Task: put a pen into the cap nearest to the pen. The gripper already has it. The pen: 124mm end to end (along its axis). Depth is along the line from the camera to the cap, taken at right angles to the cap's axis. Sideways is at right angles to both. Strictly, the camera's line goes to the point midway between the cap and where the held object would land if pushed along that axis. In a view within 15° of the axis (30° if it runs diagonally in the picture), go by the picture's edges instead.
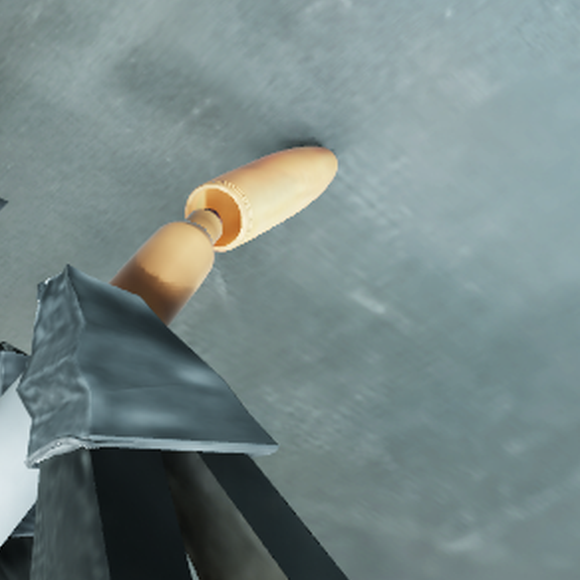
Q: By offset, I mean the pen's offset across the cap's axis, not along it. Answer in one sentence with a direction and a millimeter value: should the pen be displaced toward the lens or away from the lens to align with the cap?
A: It should be displaced 5.5 mm away from the lens.
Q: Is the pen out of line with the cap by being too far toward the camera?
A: Yes
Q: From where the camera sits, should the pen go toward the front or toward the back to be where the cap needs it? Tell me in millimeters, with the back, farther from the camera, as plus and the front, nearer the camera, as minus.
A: +5.5 mm
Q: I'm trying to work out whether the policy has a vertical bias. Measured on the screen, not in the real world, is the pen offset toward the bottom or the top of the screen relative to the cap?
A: Top
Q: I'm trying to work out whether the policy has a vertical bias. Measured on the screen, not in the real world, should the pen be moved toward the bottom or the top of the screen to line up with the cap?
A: Bottom
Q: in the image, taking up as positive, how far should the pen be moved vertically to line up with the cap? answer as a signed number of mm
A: -0.7 mm
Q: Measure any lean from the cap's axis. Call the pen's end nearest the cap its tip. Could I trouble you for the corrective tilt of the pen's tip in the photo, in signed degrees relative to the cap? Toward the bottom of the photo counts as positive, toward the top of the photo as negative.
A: +14°
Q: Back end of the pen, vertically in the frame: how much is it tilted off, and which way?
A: 14°, down
